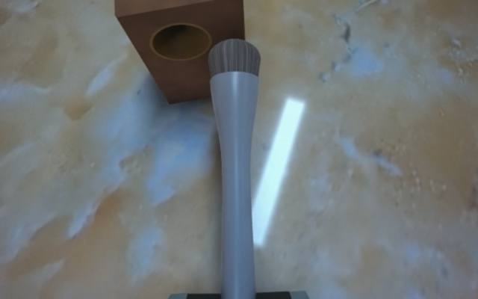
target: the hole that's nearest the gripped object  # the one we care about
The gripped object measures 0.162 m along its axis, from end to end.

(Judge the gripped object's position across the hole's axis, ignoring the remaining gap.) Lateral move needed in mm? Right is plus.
-17.4 mm

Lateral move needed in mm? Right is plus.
-17.4 mm

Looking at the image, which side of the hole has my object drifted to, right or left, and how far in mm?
Right, 17.4 mm

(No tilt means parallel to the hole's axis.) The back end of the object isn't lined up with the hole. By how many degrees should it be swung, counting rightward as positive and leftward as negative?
+8°

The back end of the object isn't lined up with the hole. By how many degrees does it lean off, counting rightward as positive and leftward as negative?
-8°

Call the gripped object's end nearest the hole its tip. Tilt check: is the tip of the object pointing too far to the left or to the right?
right

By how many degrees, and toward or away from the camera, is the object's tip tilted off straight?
11 degrees, toward the camera.

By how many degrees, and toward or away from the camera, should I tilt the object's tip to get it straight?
11 degrees, away from the camera.

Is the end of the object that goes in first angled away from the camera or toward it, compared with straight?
toward

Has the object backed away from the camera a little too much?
No
